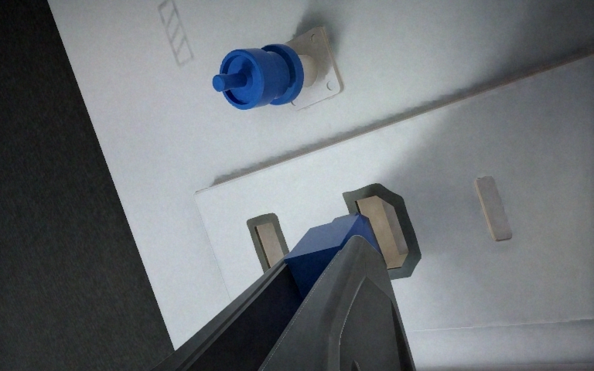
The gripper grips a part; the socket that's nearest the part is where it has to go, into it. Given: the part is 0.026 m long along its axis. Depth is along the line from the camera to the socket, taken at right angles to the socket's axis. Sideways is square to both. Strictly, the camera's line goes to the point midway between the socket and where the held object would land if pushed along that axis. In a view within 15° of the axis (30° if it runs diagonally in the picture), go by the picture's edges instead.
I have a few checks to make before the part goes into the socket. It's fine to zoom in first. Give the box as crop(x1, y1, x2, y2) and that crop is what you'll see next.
crop(300, 180, 430, 310)
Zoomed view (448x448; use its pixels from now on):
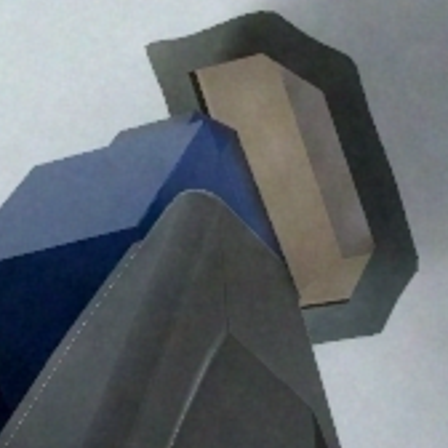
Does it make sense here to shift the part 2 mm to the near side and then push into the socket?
Not yet. Swing the part's back end 12.1° toward the top of the picture and 11.3° to the far side, pivoting on its leading end. Then make that move, and guide it straight in.
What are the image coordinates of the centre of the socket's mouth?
x=288, y=183
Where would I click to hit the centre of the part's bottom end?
x=214, y=227
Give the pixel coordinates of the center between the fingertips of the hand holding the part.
x=108, y=260
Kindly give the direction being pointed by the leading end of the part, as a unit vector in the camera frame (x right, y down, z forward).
[0.33, -0.31, 0.89]
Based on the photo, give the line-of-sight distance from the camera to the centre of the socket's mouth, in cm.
13.4 cm
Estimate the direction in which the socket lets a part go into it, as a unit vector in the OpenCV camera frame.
[0.59, -0.24, 0.77]
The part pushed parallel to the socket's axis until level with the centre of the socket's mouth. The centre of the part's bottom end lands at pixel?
x=265, y=193
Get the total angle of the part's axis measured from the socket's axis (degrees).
16.5
